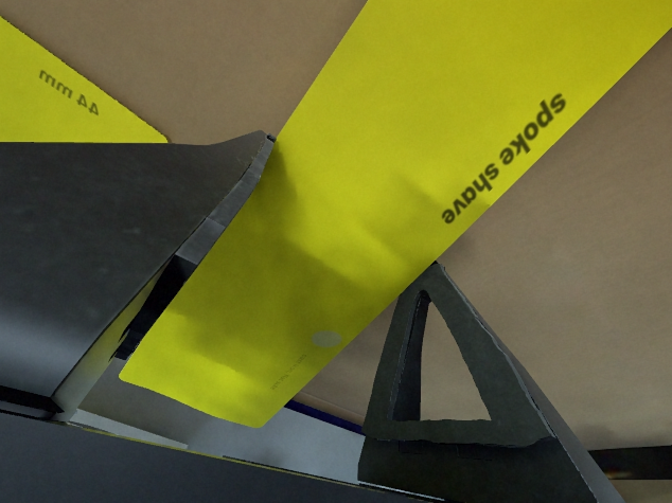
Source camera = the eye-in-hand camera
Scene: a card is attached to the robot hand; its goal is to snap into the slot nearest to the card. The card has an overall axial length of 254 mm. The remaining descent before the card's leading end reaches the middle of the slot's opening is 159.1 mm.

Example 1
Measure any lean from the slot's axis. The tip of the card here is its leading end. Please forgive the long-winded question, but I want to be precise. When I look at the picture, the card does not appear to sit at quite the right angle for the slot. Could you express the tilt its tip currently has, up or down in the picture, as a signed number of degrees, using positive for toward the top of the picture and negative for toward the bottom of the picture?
-20.6°
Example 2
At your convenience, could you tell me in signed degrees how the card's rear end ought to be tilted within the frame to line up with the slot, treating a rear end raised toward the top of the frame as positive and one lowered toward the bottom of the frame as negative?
-20.6°
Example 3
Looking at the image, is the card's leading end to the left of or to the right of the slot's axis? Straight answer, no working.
Right
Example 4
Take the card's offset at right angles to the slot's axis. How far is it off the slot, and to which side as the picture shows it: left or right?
1.5 mm to the right
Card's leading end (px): (194, 406)
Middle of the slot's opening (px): (113, 435)
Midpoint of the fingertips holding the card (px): (354, 217)
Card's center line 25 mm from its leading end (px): (219, 377)
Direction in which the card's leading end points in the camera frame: [-0.62, 0.72, 0.30]
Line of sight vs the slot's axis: 11.2°
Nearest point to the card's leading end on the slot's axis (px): (192, 403)
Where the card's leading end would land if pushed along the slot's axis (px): (114, 437)
